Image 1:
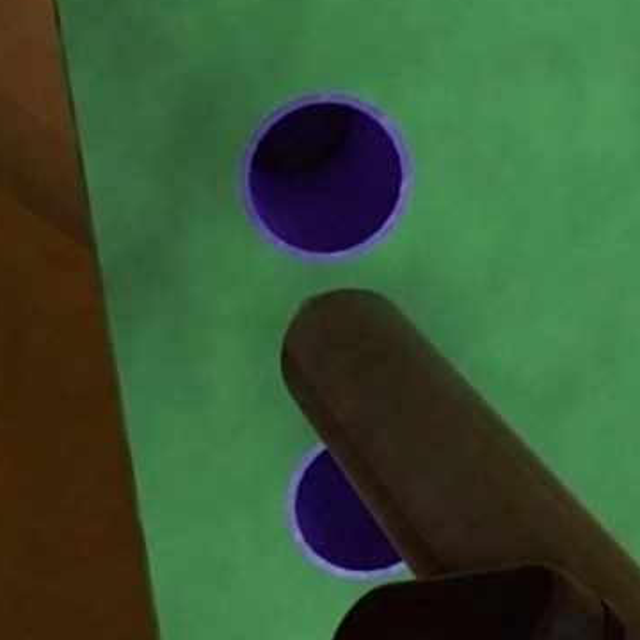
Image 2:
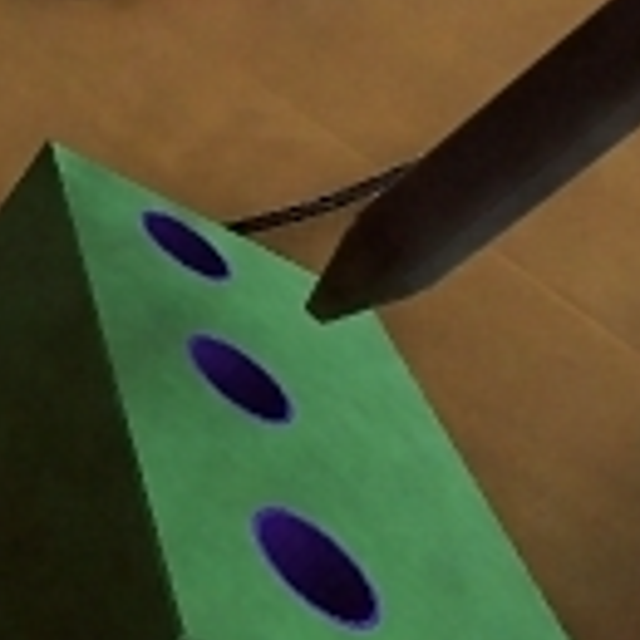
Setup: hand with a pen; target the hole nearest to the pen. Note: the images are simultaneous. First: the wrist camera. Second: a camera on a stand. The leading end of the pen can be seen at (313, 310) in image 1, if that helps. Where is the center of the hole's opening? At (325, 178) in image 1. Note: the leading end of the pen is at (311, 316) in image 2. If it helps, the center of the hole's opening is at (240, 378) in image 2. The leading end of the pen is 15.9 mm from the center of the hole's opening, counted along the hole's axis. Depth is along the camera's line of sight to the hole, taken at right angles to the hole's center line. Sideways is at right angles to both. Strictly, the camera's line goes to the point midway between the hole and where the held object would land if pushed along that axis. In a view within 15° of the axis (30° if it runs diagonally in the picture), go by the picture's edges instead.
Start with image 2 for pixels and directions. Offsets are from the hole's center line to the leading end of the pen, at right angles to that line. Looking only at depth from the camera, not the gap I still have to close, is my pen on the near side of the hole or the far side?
It's on the near side.
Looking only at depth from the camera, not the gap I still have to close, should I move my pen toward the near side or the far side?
Toward the far side.
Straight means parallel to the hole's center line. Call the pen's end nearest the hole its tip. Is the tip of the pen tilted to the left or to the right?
The tip is tilted to the left.
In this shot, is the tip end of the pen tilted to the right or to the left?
It's tilted to the left.
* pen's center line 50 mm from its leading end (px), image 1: (492, 535)
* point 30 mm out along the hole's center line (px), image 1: (368, 253)
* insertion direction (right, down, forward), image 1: [-0.12, -0.27, 0.96]
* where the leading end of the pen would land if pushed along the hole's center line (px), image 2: (230, 406)
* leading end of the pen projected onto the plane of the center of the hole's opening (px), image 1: (294, 266)
